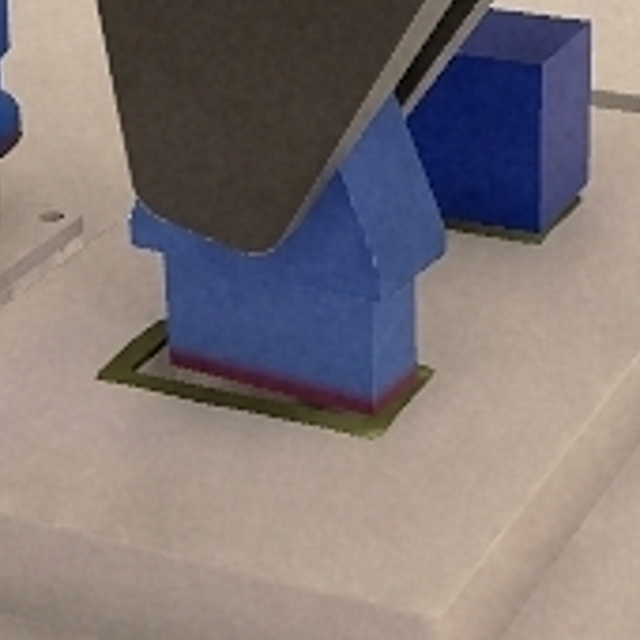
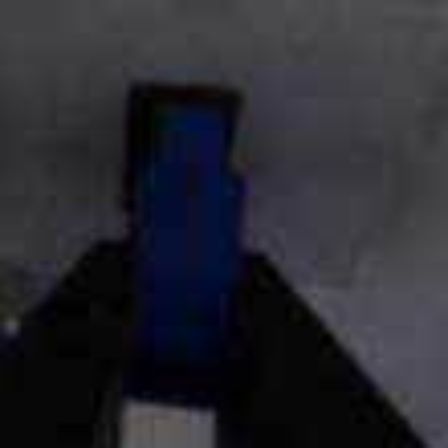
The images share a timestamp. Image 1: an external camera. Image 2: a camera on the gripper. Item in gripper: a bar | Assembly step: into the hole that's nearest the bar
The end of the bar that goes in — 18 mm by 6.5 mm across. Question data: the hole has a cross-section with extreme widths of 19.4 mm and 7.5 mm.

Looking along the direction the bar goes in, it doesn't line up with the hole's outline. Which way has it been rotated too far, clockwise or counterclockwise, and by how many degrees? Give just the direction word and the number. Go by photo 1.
clockwise 5
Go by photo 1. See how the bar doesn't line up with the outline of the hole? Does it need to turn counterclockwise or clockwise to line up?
counterclockwise
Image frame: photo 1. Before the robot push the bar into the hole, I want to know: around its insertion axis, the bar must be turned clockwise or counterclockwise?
Counterclockwise
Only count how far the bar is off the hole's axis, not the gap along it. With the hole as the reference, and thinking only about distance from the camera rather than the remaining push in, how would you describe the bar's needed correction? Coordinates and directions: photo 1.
Further from the camera
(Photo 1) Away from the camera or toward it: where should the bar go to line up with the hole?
Away from it
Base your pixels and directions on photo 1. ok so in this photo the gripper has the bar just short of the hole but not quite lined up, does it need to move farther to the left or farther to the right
farther to the left
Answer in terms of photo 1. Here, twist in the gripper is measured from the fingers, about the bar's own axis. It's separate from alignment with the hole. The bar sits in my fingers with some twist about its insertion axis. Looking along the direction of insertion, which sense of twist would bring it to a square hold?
Counterclockwise
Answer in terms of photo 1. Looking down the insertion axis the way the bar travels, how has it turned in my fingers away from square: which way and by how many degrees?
Clockwise, 6 degrees
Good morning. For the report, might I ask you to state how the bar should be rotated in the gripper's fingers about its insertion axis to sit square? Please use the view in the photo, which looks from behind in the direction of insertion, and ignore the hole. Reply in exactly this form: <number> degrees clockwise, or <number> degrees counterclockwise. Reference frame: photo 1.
6 degrees counterclockwise
